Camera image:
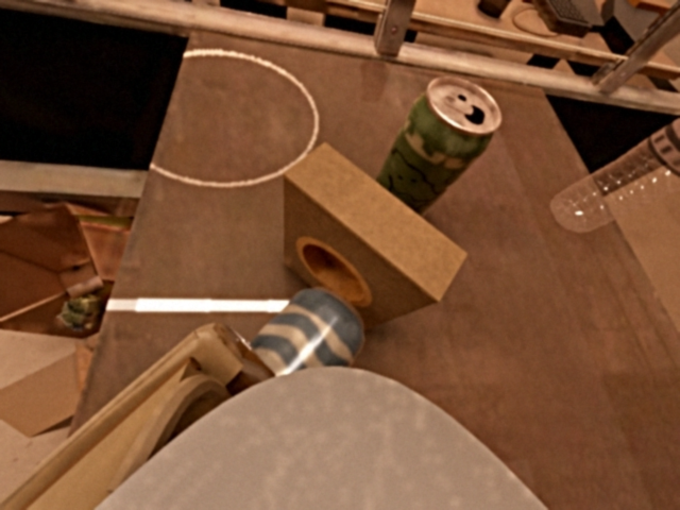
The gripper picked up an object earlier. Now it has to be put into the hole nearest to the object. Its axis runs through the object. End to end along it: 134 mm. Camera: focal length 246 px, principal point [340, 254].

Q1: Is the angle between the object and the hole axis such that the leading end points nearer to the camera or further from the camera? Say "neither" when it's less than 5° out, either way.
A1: further

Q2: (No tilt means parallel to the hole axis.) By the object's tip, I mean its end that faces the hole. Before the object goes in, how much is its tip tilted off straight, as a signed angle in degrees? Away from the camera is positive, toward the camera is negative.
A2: +8°

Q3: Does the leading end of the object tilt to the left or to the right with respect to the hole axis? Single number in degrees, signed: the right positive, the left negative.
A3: 0
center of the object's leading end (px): [336, 309]
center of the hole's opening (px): [331, 273]
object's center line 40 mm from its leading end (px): [295, 361]
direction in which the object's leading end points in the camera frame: [0.58, -0.61, 0.55]
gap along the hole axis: 16.6 mm
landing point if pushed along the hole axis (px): [352, 291]
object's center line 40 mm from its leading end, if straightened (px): [294, 361]
